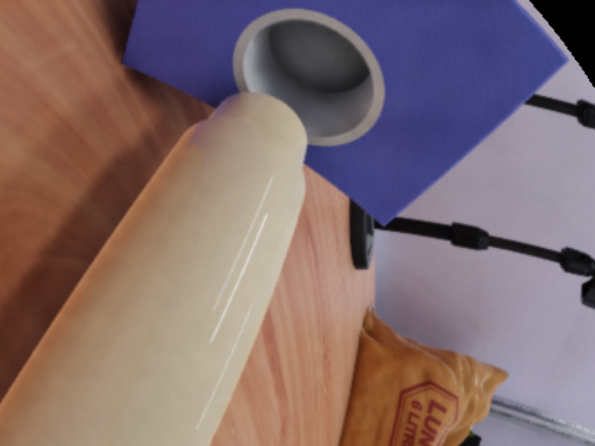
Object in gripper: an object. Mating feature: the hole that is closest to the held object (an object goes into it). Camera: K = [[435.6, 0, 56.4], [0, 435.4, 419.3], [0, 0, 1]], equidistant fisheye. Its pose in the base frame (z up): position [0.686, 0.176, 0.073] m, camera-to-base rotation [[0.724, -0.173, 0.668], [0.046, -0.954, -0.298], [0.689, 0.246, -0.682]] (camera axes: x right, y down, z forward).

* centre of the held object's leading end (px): [261, 131]
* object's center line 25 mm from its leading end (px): [235, 184]
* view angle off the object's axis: 34.1°
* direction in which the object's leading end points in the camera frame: [0.50, -0.85, 0.17]
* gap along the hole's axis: 3 mm
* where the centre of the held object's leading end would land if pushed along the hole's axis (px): [263, 125]
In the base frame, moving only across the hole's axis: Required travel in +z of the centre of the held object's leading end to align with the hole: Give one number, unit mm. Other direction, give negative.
15
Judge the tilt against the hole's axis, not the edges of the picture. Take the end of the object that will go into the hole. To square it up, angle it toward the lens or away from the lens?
Away from the lens
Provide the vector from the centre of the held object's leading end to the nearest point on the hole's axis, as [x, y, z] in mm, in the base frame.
[-9.2, 8.0, 15.4]
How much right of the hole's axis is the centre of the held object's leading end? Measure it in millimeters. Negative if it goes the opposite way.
-5
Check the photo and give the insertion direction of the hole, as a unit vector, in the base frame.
[0.66, 0.75, 0.00]
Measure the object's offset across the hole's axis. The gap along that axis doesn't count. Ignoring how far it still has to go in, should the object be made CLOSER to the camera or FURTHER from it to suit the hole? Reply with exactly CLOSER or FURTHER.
CLOSER
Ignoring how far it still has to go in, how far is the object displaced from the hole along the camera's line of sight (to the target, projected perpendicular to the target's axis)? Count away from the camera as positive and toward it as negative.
+19 mm
